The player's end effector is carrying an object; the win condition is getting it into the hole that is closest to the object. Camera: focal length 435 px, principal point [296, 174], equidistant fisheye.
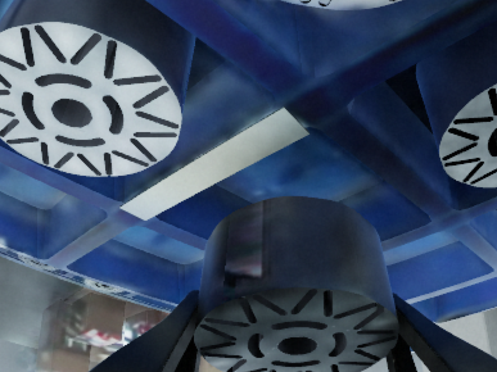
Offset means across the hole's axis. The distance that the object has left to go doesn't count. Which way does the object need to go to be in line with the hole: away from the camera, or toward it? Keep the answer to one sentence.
It needs to go away from the camera.
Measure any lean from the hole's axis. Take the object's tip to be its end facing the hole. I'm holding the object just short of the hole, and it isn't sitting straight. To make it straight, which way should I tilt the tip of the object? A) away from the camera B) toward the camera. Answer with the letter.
B
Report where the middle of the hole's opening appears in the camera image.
[299, 220]
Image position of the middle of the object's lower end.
[293, 261]
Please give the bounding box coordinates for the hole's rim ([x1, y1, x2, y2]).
[151, 123, 436, 273]
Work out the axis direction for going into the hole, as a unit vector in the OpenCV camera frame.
[-0.04, -0.83, 0.55]
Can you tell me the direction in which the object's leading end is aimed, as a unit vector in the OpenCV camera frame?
[-0.04, -0.63, 0.77]
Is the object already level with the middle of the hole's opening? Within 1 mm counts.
no
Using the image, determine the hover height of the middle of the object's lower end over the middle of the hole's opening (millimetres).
29 mm
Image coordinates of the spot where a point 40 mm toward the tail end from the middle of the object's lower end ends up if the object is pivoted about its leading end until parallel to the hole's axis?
[297, 354]
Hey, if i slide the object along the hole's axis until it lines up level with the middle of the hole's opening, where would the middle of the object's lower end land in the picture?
[290, 201]
